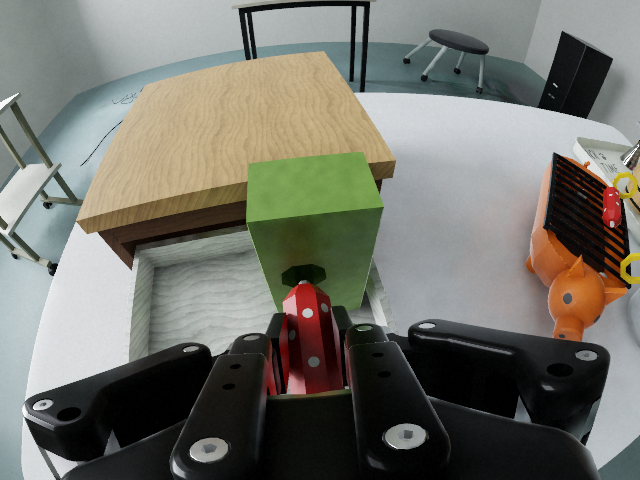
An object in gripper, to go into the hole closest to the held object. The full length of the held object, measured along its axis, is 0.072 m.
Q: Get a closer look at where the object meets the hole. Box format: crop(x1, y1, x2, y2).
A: crop(180, 190, 410, 420)
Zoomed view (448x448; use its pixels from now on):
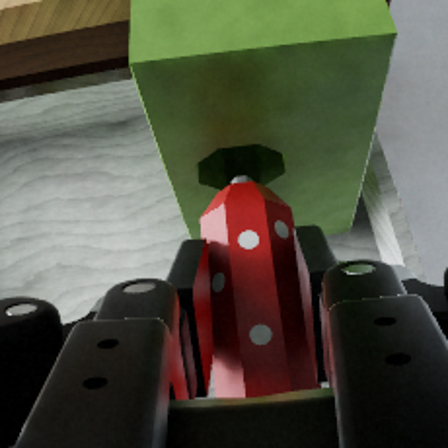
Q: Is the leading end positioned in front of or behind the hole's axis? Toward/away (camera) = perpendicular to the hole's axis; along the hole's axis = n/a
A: Behind
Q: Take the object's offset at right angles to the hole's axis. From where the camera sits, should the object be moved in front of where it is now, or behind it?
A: in front
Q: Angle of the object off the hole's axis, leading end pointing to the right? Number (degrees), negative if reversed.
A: 0
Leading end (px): (241, 180)
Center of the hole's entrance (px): (241, 169)
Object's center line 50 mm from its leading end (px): (266, 373)
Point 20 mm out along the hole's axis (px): (250, 242)
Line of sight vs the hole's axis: 61°
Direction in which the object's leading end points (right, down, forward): [-0.13, -0.77, 0.62]
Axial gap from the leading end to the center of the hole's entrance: 1.3 mm
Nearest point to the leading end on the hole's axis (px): (241, 174)
